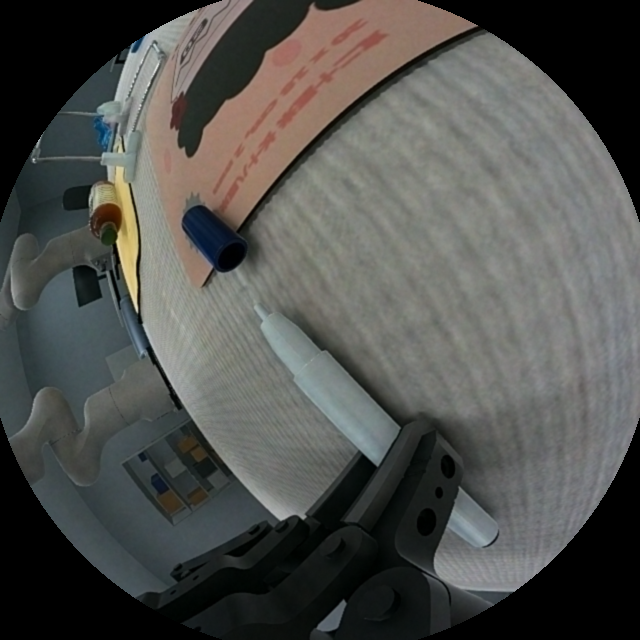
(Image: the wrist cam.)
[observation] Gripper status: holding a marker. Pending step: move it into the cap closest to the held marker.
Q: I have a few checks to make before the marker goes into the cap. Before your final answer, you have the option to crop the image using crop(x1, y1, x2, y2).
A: crop(170, 210, 340, 380)
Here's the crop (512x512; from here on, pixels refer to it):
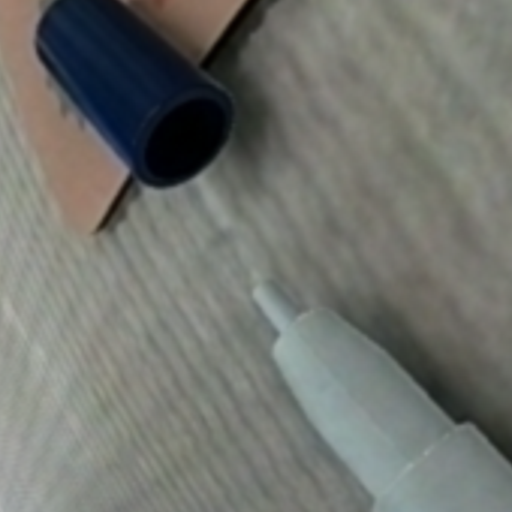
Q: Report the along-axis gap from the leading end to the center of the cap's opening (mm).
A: 19.4 mm
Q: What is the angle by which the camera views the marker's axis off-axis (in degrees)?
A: 65°
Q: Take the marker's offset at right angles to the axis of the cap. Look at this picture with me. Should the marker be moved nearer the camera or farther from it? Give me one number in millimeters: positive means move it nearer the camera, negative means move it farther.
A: +4.5 mm
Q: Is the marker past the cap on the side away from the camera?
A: Yes
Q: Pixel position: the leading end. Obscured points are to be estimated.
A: (263,288)
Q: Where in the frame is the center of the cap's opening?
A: (185,139)
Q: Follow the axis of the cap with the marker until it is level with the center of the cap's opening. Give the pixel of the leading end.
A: (169,187)
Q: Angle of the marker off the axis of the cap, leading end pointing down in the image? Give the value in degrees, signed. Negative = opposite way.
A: -3
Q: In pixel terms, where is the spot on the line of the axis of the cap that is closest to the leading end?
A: (285,239)
